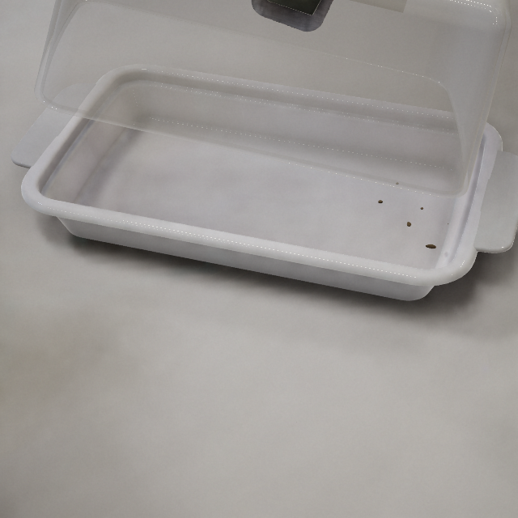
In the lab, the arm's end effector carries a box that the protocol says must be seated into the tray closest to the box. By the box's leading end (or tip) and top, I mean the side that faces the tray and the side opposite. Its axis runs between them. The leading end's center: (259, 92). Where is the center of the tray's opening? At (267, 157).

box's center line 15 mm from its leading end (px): (269, 54)
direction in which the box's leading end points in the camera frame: [-0.22, 0.79, 0.57]
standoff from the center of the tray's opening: 24.8 mm
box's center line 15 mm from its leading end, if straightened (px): (259, 55)
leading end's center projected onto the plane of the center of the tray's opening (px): (259, 152)
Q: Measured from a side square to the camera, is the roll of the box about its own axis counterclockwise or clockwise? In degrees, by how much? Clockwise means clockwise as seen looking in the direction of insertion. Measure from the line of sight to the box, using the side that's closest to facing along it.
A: 4° counterclockwise
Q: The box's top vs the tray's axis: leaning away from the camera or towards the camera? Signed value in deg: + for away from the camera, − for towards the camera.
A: 4
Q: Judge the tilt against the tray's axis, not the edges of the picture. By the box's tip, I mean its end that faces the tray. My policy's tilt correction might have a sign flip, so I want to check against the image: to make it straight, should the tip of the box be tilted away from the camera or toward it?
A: The tip should be tilted away from the camera.
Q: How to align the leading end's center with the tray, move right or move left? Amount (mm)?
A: 3.0 mm right
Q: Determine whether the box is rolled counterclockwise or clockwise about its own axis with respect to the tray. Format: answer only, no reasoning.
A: counterclockwise
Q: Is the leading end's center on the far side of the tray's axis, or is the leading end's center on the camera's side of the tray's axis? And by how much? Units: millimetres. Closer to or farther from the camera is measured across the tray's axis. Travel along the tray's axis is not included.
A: 3.3 mm to the far side
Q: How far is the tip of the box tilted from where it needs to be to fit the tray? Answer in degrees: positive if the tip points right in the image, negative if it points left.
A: -13°
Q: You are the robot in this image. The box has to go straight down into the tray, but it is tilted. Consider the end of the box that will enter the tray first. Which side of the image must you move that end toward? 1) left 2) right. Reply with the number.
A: 2
